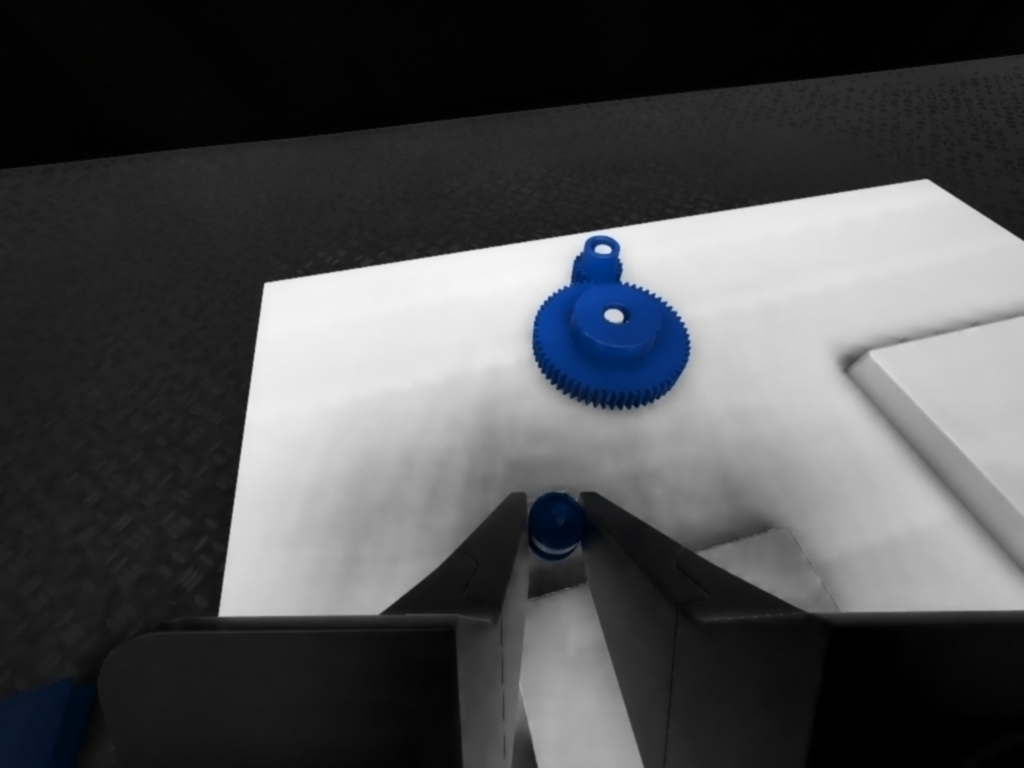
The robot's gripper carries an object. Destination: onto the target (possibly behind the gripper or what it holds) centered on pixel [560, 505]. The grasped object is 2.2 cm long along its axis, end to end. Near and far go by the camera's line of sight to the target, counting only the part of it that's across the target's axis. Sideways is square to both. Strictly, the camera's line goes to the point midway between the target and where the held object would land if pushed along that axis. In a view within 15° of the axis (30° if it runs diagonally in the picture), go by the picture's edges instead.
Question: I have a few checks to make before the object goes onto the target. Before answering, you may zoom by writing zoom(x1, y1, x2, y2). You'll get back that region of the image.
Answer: zoom(460, 450, 620, 610)
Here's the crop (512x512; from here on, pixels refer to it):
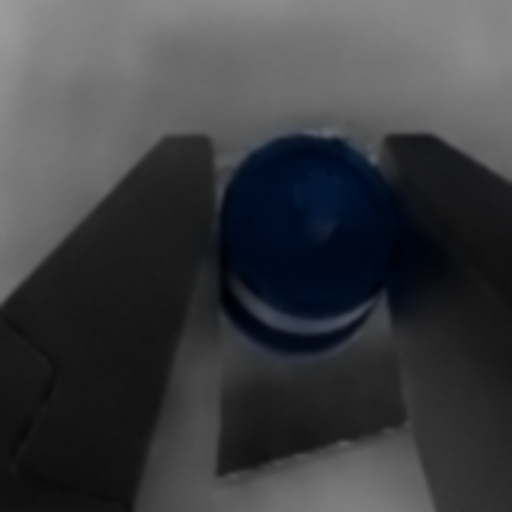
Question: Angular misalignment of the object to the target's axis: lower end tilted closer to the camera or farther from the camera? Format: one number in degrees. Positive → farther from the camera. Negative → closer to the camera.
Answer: +1.1
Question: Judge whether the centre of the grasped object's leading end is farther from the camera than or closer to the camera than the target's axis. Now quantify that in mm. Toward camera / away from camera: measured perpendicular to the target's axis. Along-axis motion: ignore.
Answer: 9 mm closer
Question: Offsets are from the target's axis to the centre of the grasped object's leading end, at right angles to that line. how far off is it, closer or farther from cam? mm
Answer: closer, 9 mm
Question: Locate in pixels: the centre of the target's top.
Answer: (321,176)
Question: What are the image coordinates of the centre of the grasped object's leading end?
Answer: (292,268)
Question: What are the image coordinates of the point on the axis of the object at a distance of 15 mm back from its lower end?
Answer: (310,222)
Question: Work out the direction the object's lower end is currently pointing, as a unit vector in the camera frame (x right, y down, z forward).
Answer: [-0.01, 0.54, 0.84]
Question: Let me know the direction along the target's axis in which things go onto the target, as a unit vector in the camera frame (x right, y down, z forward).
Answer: [0.00, 0.56, 0.83]
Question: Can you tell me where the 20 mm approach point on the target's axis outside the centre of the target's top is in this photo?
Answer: (348,94)
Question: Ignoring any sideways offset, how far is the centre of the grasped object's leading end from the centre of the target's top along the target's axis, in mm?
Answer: 2 mm
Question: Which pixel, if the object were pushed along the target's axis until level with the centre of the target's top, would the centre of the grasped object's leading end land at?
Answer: (289,275)
